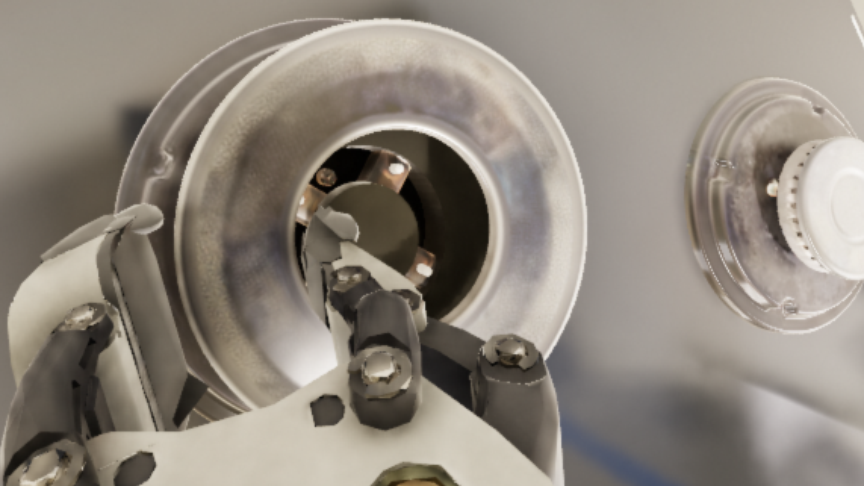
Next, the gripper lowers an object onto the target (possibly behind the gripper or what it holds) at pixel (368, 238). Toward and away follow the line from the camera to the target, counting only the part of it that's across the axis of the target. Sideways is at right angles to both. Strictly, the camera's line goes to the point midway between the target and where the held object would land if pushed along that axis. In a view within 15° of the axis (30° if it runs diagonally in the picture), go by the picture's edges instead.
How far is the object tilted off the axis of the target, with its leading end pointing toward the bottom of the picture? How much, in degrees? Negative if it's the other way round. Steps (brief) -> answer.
Leading end at (394, 230)
10 mm back along its center line: (405, 237)
If it were straight, that would be at (408, 235)
The difference has a component of 2.8 px toward the bottom of the picture
At about 3.36 px/mm, that's 2.8 / 3.36 = 0.8 mm
Its tail end leans asin(0.8 / 10) = 5° that way, so its leading end points toward the top of the picture
=> -5
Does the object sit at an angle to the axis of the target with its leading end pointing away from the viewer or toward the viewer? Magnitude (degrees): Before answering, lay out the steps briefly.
If it were straight, the object would be seen about 24° from end-on
It's seen about 22° from end-on
Its tail end leans 24 - 22 = 2° toward the viewer, so its leading end points away from the viewer
=> Away, 2°
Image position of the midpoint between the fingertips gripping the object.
(240, 258)
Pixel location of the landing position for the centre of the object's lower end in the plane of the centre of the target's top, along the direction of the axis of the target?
(370, 221)
